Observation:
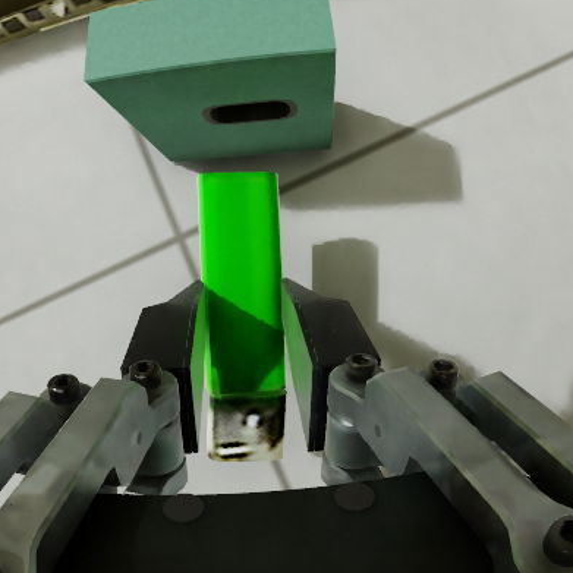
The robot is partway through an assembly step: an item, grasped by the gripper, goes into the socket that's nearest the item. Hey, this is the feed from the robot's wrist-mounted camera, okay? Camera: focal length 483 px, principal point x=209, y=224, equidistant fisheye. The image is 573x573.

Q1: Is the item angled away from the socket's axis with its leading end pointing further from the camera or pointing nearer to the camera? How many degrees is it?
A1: nearer, 5.7°

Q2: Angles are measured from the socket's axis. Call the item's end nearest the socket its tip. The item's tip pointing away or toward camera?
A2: toward

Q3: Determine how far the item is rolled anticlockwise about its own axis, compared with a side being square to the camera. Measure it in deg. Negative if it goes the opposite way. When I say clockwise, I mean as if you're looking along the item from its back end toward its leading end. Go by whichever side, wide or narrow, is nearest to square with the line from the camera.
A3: -8.8

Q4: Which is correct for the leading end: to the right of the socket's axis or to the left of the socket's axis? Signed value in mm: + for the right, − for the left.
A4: -4.7

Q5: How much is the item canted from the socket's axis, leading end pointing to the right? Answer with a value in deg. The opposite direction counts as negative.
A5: 0.0

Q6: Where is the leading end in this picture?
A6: x=237, y=175

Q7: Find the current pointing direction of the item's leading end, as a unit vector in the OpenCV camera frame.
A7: [-0.03, -1.00, 0.07]

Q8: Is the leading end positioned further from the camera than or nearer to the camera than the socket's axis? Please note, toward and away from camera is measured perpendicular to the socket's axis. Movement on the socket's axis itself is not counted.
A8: nearer

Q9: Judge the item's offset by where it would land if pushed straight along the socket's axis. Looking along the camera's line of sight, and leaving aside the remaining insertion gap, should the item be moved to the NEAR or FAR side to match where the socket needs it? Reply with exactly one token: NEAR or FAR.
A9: FAR

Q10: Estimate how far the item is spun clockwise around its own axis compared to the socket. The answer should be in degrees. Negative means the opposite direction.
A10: 17.8

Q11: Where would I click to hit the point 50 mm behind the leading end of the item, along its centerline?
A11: x=242, y=349

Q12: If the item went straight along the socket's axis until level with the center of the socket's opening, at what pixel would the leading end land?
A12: x=234, y=105

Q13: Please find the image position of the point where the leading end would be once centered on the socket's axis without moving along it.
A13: x=253, y=180

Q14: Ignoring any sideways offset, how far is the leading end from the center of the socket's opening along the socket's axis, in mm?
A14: 22.2 mm

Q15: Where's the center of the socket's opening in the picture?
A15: x=250, y=112

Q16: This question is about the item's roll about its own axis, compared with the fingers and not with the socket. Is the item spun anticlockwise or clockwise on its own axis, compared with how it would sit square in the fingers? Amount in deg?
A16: clockwise, 7.8°
